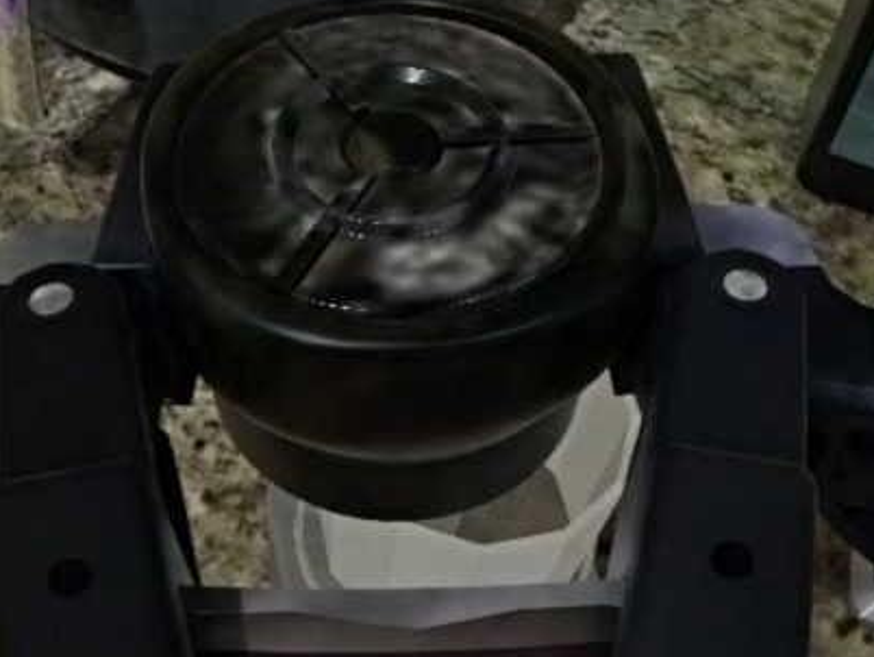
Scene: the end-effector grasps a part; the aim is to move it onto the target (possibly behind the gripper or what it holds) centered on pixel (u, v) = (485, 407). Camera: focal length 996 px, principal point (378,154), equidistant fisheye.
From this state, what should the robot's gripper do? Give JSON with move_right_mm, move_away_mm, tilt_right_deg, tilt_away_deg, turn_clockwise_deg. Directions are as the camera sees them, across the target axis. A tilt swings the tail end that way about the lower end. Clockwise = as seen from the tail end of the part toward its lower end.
{"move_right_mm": 12.5, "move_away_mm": -1.5, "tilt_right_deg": 4, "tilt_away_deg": 1, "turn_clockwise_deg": 0}
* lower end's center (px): (395,359)
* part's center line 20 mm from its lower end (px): (393,260)
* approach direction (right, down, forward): [-0.06, 0.71, 0.70]
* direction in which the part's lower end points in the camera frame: [0.02, 0.71, 0.70]
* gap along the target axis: 4.5 mm
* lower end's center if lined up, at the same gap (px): (490,388)
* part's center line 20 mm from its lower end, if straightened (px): (408,259)
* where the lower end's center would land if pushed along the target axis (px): (392,378)
